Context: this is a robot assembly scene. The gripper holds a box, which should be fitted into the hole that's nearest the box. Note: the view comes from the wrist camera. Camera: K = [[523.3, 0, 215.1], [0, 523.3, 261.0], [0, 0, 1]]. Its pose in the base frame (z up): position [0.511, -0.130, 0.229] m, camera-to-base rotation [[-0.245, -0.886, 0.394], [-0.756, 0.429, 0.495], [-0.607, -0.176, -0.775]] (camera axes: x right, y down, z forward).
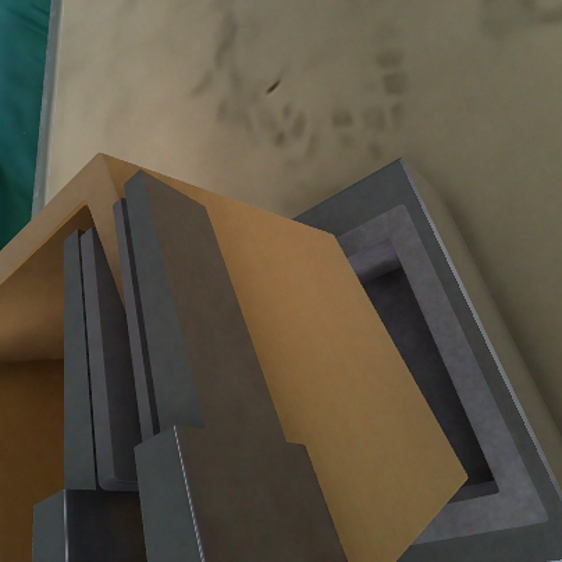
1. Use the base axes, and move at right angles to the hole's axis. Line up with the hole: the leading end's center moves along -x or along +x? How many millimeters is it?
+x, 0.2 mm
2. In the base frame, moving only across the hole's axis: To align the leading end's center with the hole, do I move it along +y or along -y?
-y
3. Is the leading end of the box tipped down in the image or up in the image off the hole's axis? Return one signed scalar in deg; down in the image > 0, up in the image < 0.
-5
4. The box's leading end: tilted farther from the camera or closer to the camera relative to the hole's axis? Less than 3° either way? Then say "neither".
neither
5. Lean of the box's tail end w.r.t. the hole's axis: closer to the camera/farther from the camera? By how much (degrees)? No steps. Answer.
Closer, 1°
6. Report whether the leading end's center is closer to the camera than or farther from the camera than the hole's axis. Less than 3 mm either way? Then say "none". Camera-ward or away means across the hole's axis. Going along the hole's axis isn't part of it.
Farther
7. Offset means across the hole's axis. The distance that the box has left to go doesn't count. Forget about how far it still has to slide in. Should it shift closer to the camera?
Yes
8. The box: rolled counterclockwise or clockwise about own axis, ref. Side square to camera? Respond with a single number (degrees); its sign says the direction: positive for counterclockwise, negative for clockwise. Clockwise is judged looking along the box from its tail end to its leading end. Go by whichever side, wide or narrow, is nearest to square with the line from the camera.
12
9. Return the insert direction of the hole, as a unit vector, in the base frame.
[0.00, 0.00, -1.00]
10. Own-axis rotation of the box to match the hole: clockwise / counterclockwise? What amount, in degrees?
Clockwise, 6°
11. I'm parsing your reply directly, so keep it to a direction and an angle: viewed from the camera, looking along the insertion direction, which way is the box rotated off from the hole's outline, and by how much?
counterclockwise 6°
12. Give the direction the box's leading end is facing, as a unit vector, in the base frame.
[0.08, 0.00, -1.00]
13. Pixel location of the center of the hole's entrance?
[325, 392]
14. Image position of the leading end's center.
[290, 398]
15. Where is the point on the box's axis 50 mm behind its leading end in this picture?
[197, 419]
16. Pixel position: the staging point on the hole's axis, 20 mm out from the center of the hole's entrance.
[298, 393]
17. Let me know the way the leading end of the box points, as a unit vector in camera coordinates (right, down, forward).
[0.59, 0.10, 0.80]
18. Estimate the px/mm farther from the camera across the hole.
2.6
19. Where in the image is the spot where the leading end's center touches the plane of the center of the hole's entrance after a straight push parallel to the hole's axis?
[315, 396]
